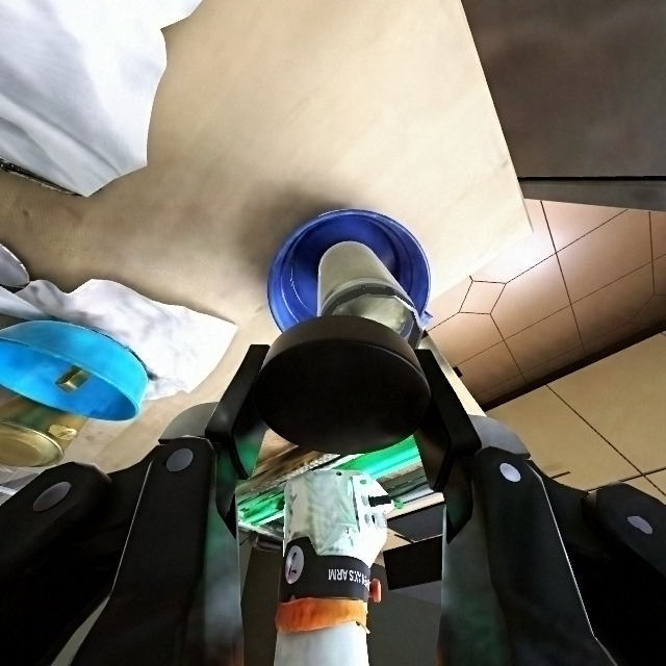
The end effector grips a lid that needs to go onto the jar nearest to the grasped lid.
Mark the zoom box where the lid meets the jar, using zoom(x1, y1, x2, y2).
zoom(170, 190, 480, 500)
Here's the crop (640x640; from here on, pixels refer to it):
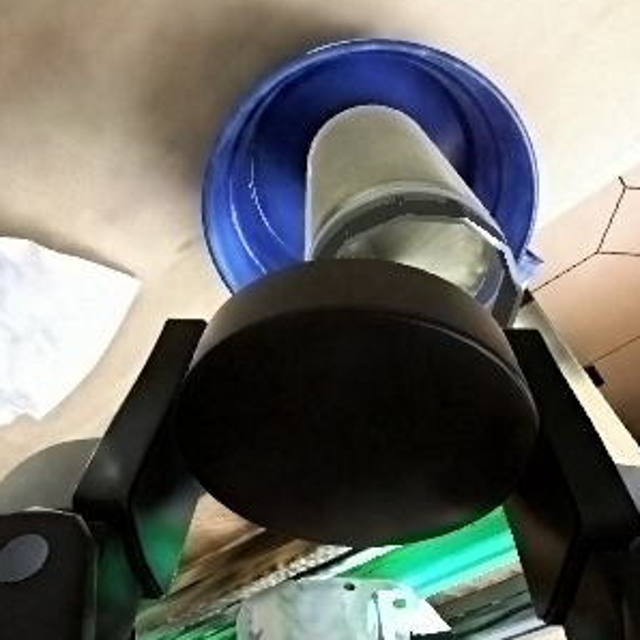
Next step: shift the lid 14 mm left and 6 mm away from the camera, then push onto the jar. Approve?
No. That move goes the wrong way. Tilt the lid's rear end 3 degrees right, pivoting on its leading end. Move the lid 14 mm right and 6 mm away from the camera. Then slide it straight on.
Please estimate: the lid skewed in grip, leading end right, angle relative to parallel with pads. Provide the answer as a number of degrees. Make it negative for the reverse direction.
0
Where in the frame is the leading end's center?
[353, 390]
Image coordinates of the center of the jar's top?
[415, 311]
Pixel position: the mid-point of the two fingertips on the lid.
[353, 353]
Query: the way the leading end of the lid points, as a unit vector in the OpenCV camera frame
[0.02, -0.55, 0.84]
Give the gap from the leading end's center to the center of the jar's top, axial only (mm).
26
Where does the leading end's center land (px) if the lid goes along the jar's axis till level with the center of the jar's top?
[346, 301]
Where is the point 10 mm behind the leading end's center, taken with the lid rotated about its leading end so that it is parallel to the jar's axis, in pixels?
[357, 438]
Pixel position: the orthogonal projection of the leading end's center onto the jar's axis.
[441, 401]
